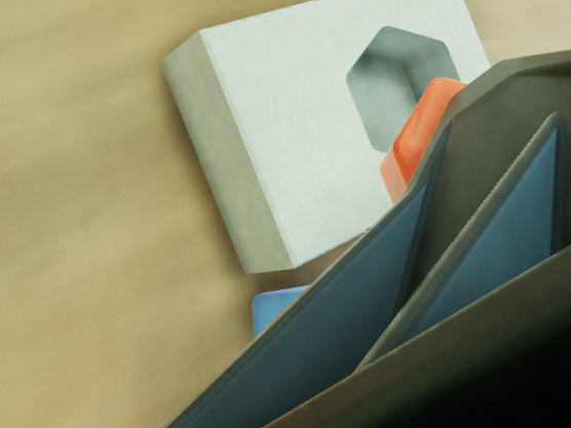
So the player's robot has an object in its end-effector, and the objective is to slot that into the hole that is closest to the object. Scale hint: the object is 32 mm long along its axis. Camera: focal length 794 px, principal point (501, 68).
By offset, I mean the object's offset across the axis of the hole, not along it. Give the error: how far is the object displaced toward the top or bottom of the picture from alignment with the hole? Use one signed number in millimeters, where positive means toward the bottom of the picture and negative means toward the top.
+15 mm
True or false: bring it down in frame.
False
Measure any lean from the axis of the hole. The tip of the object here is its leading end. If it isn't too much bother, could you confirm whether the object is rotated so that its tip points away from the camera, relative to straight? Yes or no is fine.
No
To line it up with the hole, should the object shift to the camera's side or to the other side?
the other side
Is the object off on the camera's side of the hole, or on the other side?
the camera's side
